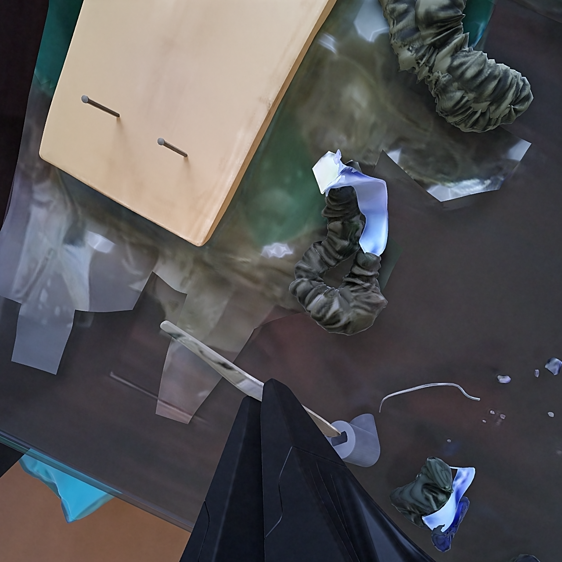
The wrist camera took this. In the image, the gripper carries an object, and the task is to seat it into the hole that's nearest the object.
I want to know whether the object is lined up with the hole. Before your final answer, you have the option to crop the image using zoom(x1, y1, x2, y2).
zoom(300, 400, 400, 500)
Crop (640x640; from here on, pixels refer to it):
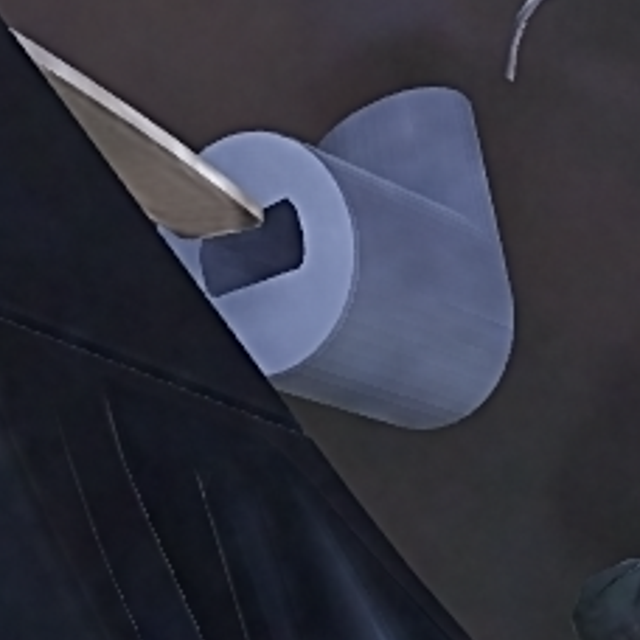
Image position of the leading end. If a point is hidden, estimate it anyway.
[235, 227]
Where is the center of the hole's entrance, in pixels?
[251, 250]
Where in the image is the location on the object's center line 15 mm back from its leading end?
[111, 149]
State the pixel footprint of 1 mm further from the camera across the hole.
12.1
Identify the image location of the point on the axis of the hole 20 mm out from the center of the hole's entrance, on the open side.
[104, 196]
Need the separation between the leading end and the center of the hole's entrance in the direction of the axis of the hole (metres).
0.013 m
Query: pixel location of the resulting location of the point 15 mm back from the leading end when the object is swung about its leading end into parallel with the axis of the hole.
[117, 182]
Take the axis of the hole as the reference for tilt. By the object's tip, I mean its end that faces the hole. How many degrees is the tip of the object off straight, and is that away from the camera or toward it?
5°, toward the camera
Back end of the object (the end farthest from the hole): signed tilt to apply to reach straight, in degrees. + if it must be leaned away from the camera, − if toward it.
-5°
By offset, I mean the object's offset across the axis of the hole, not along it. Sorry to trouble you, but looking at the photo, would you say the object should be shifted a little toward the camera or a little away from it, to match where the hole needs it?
away
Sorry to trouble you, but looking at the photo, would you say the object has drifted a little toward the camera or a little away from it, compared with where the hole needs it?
toward
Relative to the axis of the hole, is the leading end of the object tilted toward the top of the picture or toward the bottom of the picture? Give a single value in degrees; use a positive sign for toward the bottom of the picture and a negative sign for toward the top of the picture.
7
